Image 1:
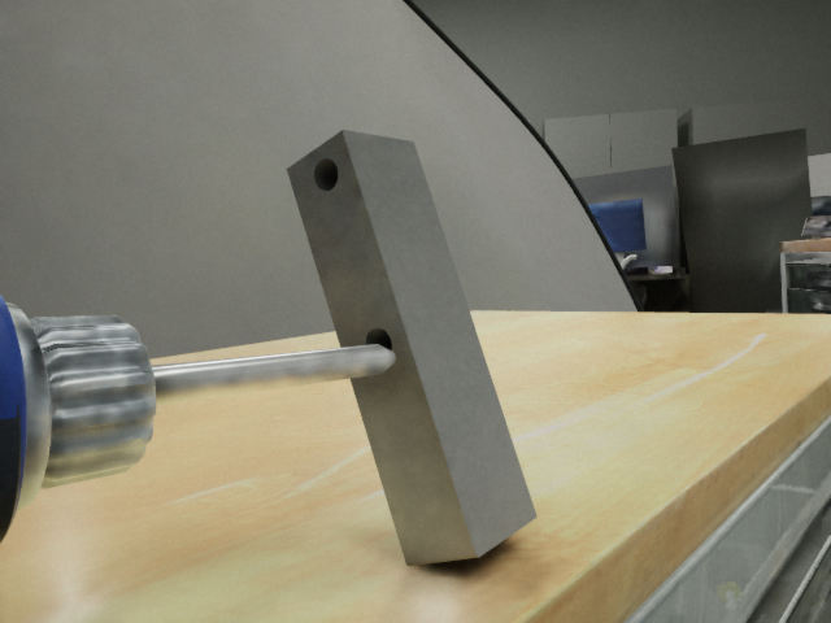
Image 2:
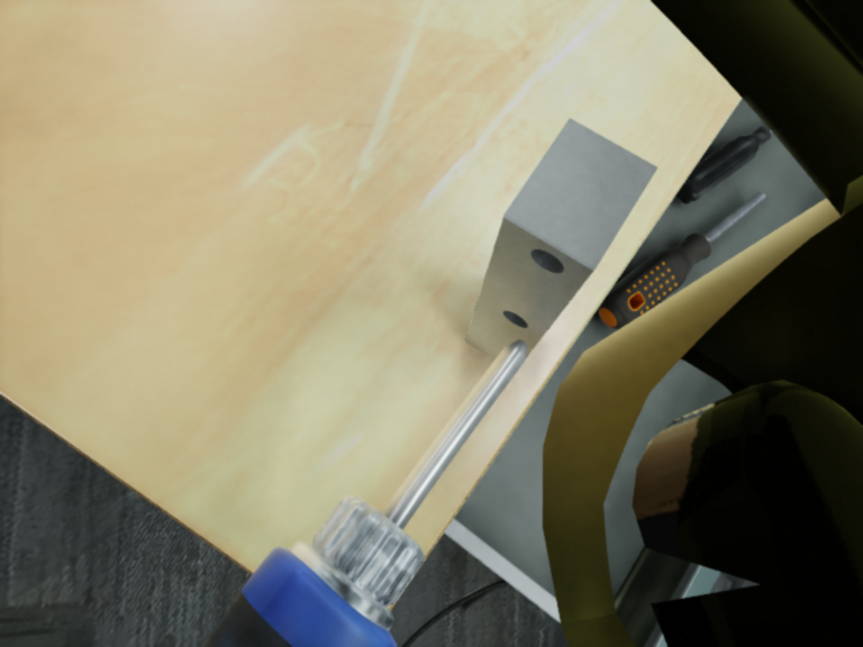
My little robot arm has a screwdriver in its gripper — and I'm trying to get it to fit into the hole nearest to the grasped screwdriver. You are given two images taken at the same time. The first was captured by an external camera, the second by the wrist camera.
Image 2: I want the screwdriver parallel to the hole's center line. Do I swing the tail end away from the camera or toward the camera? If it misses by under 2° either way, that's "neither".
away
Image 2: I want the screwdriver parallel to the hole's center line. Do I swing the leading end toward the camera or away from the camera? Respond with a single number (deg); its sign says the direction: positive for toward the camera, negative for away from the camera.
+5
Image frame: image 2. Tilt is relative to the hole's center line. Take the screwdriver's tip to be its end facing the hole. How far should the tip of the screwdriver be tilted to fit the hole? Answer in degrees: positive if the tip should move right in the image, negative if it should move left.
-4°
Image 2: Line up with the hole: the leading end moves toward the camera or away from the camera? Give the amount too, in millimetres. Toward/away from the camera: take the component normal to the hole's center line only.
toward, 3.9 mm
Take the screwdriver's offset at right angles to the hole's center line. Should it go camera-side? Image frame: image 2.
Yes.
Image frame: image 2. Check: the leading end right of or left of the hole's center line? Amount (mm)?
right, 5.0 mm
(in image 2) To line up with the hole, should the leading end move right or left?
left
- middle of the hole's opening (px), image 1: (378, 344)
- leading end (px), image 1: (390, 357)
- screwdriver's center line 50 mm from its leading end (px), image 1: (169, 383)
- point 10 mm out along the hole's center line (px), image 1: (347, 350)
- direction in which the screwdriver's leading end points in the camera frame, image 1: [0.68, -0.03, 0.73]
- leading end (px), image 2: (522, 343)
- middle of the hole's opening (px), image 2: (515, 319)
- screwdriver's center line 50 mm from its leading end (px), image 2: (407, 497)
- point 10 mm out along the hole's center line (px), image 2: (495, 350)
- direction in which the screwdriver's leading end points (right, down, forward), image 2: [0.60, -0.73, 0.32]
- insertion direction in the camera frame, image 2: [0.55, -0.80, 0.25]
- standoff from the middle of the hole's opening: 3.3 mm
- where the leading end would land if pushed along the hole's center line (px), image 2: (529, 333)
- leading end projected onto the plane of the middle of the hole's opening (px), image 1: (400, 355)
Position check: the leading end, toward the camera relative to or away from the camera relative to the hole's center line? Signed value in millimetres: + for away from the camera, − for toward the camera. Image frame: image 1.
-5.5
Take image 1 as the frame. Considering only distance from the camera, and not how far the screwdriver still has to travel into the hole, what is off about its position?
It is too close to the camera
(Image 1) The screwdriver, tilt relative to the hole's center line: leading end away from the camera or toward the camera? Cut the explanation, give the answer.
toward
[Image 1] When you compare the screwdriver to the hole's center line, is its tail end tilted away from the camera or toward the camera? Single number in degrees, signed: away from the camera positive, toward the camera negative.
+5
